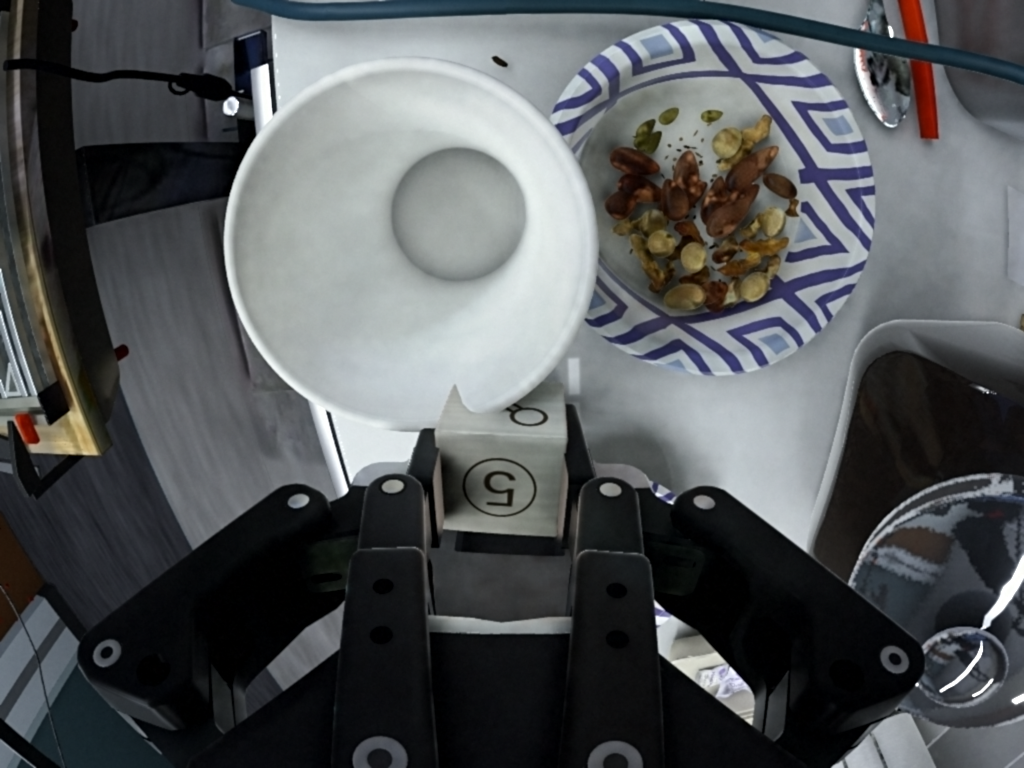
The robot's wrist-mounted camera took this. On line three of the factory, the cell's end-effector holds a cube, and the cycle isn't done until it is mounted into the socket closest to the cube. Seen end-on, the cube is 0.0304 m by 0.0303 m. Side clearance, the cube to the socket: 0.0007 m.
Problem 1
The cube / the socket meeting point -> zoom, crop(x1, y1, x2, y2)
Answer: crop(330, 300, 630, 600)
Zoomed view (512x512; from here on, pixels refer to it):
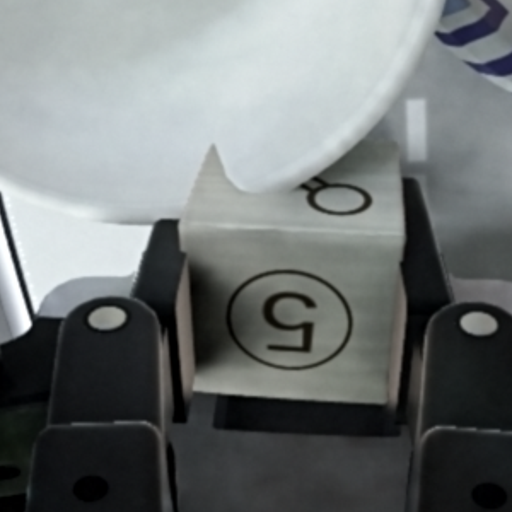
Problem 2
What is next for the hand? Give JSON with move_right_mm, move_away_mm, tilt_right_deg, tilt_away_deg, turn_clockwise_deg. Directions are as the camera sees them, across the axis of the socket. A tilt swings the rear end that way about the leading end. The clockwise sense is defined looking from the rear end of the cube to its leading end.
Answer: {"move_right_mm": 2.5, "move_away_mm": 7.4, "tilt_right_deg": 1, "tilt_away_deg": 1, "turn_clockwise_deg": -3}
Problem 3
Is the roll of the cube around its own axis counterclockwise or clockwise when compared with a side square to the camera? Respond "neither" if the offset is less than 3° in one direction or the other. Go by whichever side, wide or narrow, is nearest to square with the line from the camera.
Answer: Clockwise
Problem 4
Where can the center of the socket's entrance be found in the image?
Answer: x=308, y=373
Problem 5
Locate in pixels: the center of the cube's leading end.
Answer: x=295, y=339
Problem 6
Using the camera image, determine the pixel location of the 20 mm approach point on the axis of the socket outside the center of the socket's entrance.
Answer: x=313, y=284
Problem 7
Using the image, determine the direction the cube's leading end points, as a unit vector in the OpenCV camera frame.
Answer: [-0.03, 0.90, 0.43]
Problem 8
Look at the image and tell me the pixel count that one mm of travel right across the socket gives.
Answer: 5.5
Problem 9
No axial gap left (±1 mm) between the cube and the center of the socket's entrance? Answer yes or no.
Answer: No
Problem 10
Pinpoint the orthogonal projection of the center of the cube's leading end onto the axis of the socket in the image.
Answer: x=311, y=313
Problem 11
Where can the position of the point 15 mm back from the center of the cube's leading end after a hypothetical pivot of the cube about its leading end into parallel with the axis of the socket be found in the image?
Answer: x=299, y=263
